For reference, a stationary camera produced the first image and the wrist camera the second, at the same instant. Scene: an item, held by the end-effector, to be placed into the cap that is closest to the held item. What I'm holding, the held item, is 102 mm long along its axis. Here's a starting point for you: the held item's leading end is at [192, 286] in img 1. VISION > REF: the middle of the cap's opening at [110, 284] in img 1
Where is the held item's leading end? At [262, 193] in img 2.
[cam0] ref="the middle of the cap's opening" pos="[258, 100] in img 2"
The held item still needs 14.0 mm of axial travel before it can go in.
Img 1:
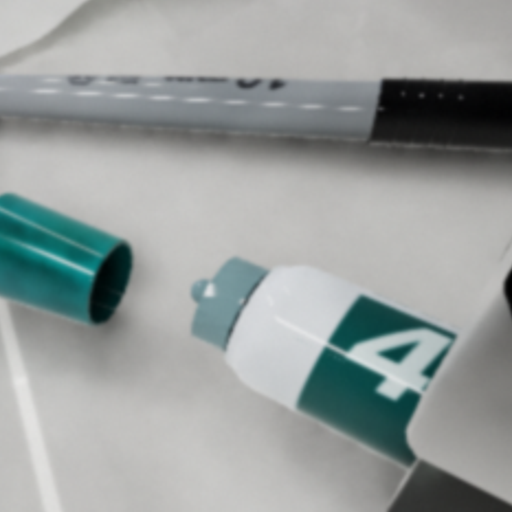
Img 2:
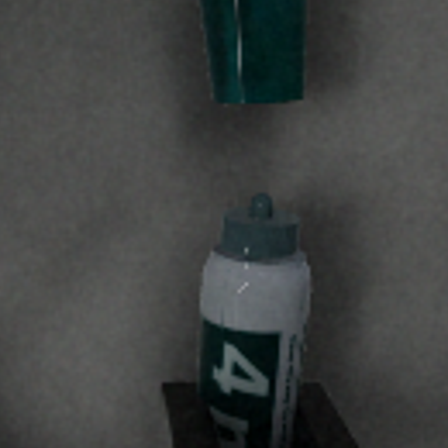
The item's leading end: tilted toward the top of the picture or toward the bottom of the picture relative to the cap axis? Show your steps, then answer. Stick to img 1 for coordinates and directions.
Leading end at [192, 286]
20 mm back along its center line: [331, 352]
If it were straight, that would be at [340, 337]
The difference has a component of 16.9 px toward the bottom of the picture
At about 8.02 px/mm, that's 16.9 / 8.02 = 2.1 mm
Its rear end leans asin(2.1 / 20) = 6° that way, so its leading end points toward the top of the picture
So: Up

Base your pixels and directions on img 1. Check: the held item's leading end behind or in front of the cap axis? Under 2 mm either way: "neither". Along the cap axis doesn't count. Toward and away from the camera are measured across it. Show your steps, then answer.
Img 1: leading end at [192, 286], cap at [110, 284]
Img 2: leading end at [262, 193], cap at [258, 100]
Let g be the gap along the axis, d the offset away from img 1's camera, and s the offset downward in img 1
s ≈ -3.7 mm
In img 1 it looks 10.7 mm out along the axis: 0.93 g + 0.38 d + 0.01 s = 10.7
In img 2 it looks -0.1 mm across the axis (right is positive): 0.54 d - 0.84 s = -0.1
Solving: g = 14.0 mm, d = -5.9 mm
So: In front

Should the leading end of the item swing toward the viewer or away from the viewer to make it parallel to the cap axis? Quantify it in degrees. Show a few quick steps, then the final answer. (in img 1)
If it were straight, the item would be seen about 74° from end-on
It's seen about 73° from end-on
Its rear end leans 74 - 73 = 1° toward the viewer, so its leading end points away from the viewer
So: Toward, 1°

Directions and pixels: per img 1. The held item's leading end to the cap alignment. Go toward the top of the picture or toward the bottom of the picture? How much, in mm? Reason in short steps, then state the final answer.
Leading end at [192, 286], cap at [110, 284]
Gap along the axis ≈ 14.0 mm
Pushed straight in, it lands at [105, 256]
Its miss has a component of 24.2 px toward the top of the picture
Scale that way ≈ 6.54 px/mm
Offset = 24.2 / 6.54 = 3.7 mm
So: Down, 3.7 mm
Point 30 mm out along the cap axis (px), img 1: [302, 354]
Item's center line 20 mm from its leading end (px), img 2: [254, 314]
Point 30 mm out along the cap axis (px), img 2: [266, 281]
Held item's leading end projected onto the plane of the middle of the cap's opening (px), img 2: [258, 103]

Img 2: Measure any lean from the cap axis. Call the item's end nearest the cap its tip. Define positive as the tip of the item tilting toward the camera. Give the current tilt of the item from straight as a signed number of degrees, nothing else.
2

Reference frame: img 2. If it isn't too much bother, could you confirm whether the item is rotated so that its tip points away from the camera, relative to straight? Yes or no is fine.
No
